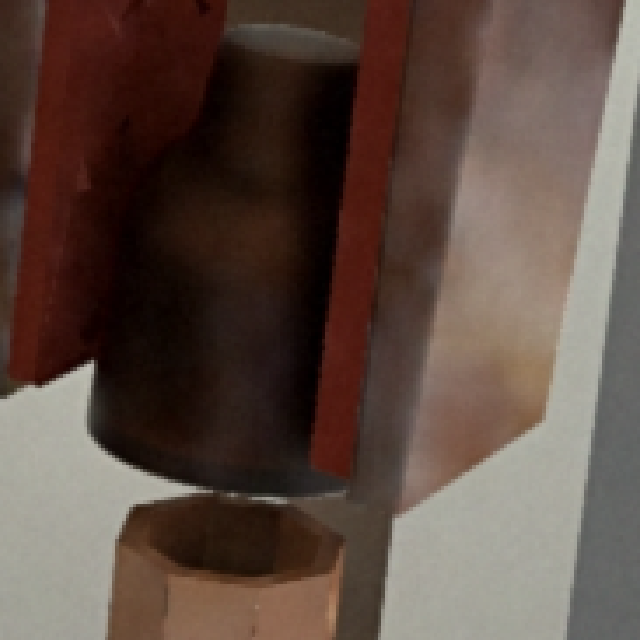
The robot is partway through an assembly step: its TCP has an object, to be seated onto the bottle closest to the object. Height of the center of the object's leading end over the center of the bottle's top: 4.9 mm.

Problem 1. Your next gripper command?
Tilt the object's back end 2.3° left and 5.0° toward the camera, pivoting on its lower end. Move the object 3.1 mm toward the camera. Then slide it straight on.
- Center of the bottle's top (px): (231, 538)
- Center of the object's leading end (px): (234, 448)
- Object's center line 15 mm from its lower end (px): (268, 226)
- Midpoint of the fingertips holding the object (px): (254, 387)
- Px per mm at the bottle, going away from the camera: 6.4
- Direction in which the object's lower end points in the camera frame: [-0.17, 0.95, 0.28]
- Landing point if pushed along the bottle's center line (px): (227, 517)
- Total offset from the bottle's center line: 3.1 mm
